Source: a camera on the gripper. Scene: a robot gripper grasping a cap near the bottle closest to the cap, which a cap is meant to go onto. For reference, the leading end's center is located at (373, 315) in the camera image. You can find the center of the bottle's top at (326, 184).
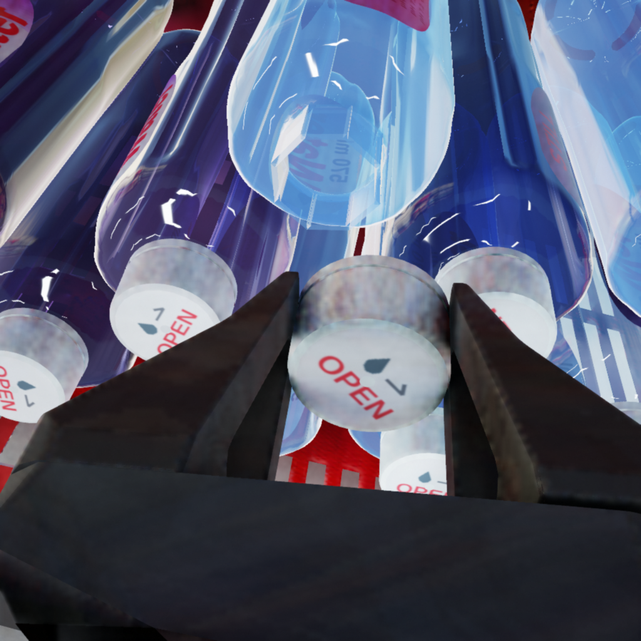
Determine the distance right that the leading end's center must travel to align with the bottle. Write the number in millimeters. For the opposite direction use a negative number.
-14.1
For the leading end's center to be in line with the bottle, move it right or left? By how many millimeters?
14.1 mm left
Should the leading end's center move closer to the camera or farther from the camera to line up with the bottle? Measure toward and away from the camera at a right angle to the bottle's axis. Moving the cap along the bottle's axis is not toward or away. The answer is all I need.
Closer
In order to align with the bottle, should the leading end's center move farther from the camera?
No
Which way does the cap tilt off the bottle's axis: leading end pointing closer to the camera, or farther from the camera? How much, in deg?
1 degree closer
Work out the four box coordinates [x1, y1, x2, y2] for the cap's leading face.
[297, 253, 449, 370]
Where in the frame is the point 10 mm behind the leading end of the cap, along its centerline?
(370, 347)
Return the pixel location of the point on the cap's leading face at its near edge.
(383, 254)
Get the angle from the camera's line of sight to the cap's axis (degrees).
40
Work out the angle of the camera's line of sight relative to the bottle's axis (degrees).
30
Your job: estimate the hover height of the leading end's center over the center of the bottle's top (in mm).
29.4
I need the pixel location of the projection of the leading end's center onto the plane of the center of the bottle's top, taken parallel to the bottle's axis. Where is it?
(379, 238)
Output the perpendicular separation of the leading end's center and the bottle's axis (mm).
19.0
